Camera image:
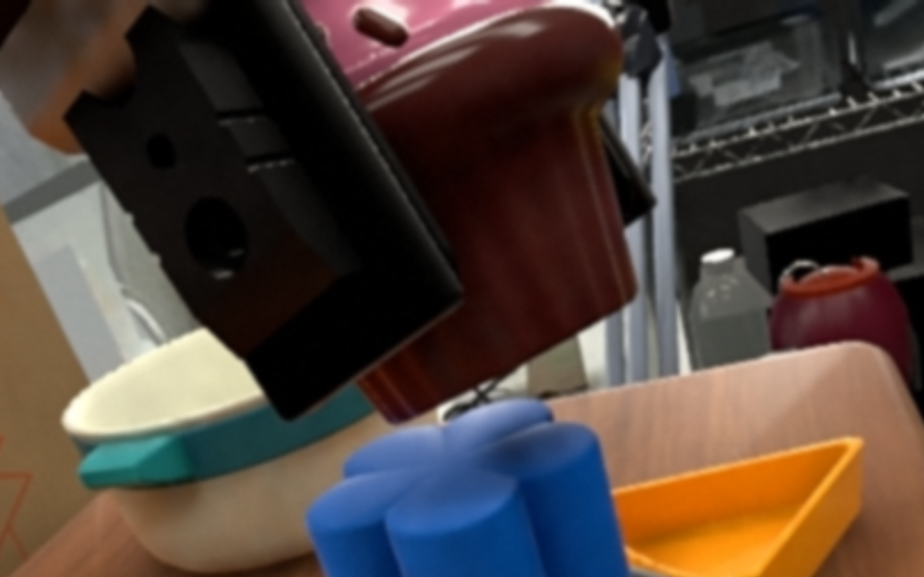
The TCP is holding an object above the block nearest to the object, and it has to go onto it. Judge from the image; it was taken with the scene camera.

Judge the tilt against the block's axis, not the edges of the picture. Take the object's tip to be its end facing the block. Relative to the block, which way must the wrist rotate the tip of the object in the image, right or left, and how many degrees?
Left, 11 degrees
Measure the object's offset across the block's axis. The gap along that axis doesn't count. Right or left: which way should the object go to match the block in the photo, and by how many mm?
Left, 11.2 mm
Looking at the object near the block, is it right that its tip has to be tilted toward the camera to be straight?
No
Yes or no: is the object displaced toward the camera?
Yes
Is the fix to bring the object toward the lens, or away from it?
Away from the lens, 3.8 mm.
